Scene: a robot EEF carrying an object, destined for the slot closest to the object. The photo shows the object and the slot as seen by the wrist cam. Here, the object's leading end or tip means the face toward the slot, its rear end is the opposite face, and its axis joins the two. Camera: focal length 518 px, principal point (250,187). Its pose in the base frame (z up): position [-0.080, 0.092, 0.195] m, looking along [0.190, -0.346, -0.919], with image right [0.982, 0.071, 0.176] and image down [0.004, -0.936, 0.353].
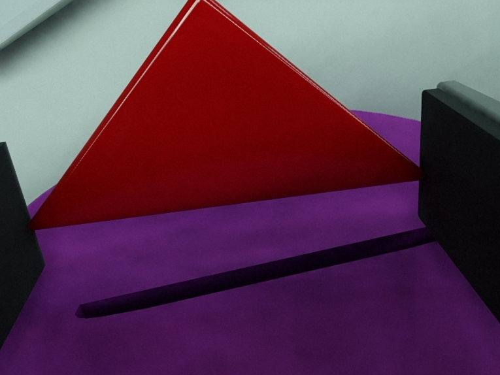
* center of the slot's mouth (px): (276,269)
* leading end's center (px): (229,204)
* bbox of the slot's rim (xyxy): [75, 223, 457, 315]
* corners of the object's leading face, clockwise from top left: (33,226), (421,176), (426,182), (29,233)
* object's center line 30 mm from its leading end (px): (208,58)
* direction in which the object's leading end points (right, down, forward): [0.10, 0.88, 0.47]
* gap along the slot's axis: 14 mm
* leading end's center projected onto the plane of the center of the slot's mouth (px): (237,253)
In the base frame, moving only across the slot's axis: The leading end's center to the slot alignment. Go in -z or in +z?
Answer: +z
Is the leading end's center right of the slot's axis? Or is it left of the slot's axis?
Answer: left
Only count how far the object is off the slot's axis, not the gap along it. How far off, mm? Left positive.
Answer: 8 mm
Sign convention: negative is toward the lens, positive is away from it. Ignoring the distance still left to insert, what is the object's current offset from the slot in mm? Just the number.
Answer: 6
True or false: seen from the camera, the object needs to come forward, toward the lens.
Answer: True
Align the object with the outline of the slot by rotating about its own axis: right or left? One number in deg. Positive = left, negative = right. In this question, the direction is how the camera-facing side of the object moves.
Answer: -7
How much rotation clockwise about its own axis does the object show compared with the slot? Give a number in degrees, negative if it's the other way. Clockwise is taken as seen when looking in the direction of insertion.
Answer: 7
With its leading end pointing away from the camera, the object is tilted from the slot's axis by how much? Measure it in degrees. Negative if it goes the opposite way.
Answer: -9
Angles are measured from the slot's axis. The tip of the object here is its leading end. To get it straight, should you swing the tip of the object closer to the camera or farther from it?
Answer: farther
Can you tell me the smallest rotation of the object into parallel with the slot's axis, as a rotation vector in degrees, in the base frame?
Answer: [8, 2, 1]
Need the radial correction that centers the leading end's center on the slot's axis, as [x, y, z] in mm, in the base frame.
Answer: [7.4, -0.2, 7.1]
